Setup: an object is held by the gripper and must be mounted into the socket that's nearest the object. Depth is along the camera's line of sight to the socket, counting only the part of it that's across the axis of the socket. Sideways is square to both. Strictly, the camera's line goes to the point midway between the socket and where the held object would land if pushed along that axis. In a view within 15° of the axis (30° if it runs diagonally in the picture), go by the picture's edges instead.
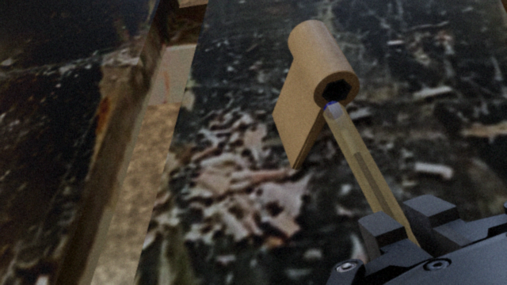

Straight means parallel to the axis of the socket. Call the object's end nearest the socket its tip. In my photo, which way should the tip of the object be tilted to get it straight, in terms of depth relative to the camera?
Away from the camera
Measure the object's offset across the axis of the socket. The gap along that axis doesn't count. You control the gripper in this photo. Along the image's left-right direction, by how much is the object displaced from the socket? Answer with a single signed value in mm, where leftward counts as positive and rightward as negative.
+4 mm
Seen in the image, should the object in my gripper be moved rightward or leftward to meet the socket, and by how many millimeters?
Rightward, 4 mm
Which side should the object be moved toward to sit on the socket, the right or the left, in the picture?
right
